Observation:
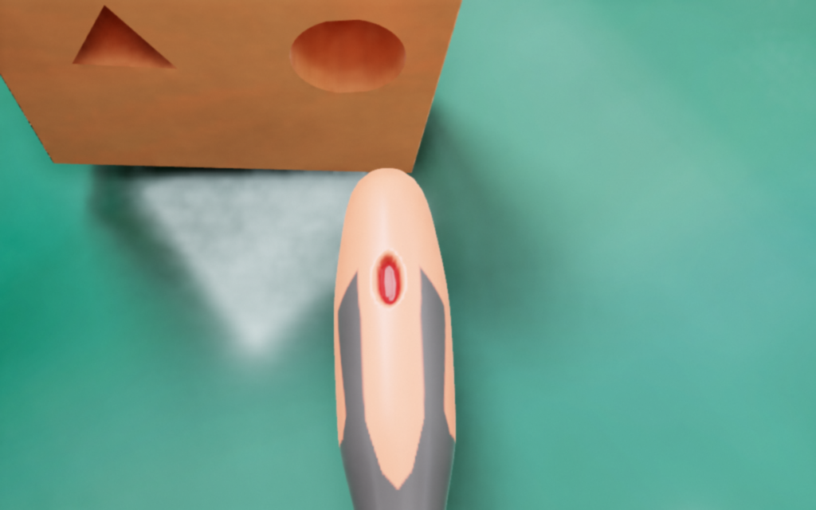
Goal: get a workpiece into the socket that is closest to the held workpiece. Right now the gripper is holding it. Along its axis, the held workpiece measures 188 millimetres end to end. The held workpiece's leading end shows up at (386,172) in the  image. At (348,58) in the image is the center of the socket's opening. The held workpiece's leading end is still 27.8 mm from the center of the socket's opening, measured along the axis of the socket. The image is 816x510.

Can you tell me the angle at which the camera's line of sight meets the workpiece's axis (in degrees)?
60°
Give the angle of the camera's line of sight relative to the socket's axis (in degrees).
52°
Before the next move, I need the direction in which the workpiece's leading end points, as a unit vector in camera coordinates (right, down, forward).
[-0.05, -0.92, 0.39]
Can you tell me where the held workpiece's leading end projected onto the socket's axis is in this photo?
(350,161)
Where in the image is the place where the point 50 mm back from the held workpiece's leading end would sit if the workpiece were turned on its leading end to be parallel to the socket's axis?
(395,389)
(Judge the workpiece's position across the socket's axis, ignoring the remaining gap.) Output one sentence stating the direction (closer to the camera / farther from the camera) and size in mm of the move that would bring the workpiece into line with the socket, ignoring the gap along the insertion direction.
Move it 5.5 mm closer to the camera.
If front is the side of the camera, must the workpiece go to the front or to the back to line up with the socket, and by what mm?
To the front, 5.5 mm.
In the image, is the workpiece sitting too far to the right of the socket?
Yes
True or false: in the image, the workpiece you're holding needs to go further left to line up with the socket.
True
